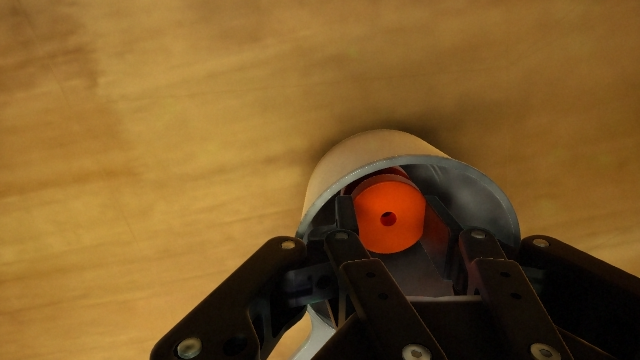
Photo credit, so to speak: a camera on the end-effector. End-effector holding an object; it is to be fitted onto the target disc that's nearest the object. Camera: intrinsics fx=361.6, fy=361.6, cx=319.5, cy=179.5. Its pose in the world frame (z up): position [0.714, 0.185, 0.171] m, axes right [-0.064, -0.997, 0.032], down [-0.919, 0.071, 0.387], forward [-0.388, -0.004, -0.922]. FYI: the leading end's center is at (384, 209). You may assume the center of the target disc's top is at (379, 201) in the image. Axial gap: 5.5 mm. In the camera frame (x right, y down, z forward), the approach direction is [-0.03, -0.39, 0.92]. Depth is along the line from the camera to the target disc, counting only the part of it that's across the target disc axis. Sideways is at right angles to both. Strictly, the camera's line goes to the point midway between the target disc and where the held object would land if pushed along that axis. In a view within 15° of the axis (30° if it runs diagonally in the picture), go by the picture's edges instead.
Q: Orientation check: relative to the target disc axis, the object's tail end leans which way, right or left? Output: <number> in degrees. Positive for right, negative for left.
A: -0.6
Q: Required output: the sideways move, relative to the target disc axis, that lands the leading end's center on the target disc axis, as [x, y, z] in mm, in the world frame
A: [1.6, 1.6, 0.0]
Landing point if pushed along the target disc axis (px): (382, 204)
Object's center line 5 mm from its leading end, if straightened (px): (386, 214)
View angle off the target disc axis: 28.4°
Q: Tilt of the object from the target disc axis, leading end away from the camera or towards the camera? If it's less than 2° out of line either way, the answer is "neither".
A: Away
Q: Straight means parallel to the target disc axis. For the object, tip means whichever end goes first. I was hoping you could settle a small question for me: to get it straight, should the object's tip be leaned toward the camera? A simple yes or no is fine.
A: Yes
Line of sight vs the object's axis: 26.7°
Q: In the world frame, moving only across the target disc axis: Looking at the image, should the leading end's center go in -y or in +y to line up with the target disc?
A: +y
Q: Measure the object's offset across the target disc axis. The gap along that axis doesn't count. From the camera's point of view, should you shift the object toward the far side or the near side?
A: The near side
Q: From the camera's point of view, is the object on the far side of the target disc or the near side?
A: The far side
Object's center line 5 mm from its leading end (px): (386, 214)
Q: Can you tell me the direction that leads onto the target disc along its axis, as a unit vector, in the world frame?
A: [0.00, 0.00, -1.00]
